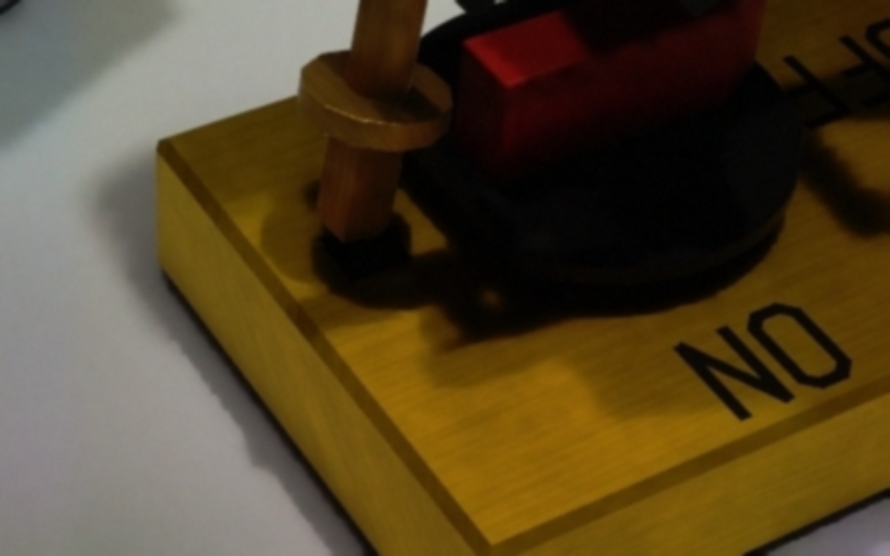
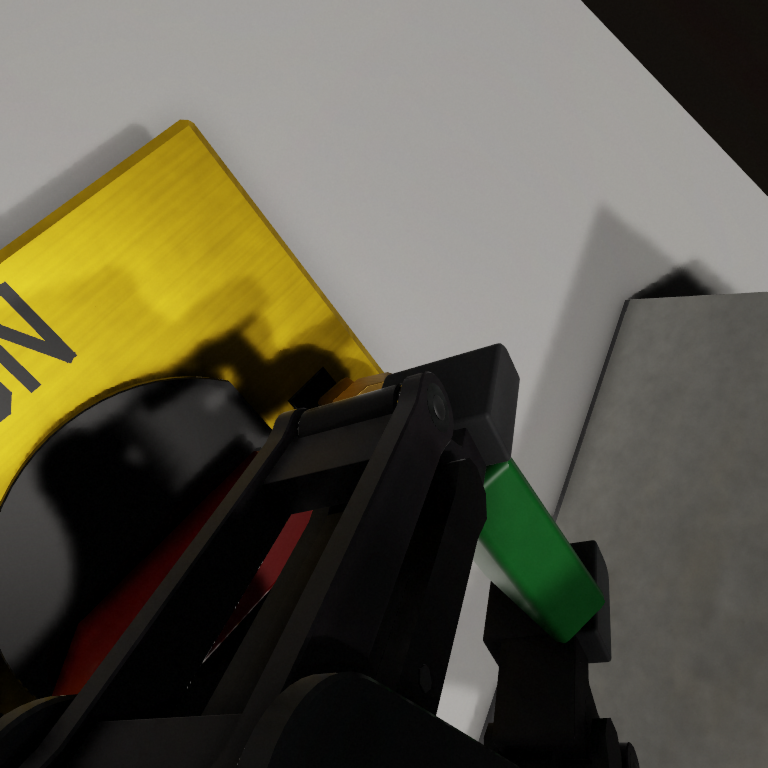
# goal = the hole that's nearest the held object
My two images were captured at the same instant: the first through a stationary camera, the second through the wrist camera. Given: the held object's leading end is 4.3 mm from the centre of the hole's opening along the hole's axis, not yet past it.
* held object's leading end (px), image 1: (350, 229)
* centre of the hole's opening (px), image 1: (364, 248)
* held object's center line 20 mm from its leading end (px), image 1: (370, 123)
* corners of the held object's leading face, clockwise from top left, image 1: (316, 221), (357, 213), (383, 238), (342, 246)
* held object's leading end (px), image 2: (338, 399)
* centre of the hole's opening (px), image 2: (320, 401)
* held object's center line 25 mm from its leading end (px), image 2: (383, 435)
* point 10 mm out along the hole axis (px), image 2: (339, 405)
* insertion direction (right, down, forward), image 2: [-0.50, -0.06, 0.86]
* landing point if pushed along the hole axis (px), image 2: (330, 398)
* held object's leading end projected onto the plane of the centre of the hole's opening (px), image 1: (348, 249)

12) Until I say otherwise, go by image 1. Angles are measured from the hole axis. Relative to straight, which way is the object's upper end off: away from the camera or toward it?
Its upper end is off away from the camera.

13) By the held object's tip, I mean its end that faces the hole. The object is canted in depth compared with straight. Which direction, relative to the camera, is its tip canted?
Toward the camera

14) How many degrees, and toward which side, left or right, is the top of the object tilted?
6 degrees, right

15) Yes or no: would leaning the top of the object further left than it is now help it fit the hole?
yes

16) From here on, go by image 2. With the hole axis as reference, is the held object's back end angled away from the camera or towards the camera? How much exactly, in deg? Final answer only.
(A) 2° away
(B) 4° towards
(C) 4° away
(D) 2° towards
D
